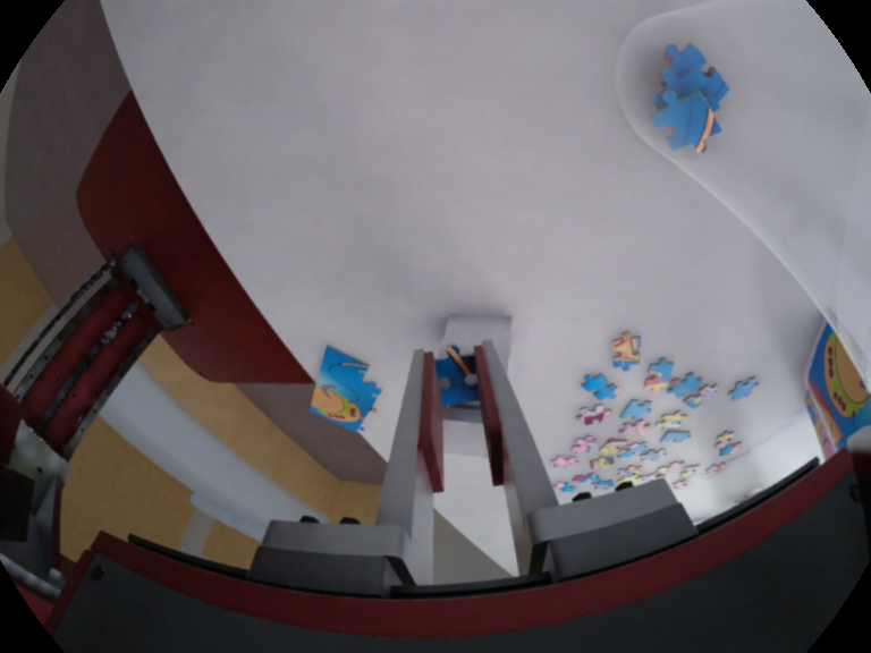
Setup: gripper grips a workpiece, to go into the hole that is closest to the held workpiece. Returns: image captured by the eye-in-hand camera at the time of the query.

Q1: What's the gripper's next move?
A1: Tilt the workpiece's tail end 14° toward the camera, pivoting on its leading end. Turn it 15° clockwise, as seen from its tail end. Move the workpiece 2 mm right. Then slide it straight in.
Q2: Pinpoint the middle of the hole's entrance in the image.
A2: [467, 406]
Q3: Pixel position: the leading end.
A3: [460, 402]
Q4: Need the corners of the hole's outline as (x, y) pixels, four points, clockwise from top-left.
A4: [447, 402], [488, 406], [487, 410], [446, 407]
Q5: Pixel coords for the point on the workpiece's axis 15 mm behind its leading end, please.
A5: [455, 369]
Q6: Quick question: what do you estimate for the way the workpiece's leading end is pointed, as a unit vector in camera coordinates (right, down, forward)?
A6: [0.15, 0.88, 0.46]
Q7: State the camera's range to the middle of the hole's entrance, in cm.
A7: 12.9 cm
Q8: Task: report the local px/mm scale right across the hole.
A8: 2.7
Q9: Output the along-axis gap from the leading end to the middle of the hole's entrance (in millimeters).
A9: 4
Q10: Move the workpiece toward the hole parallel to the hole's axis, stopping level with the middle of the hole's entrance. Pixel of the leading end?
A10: [461, 407]
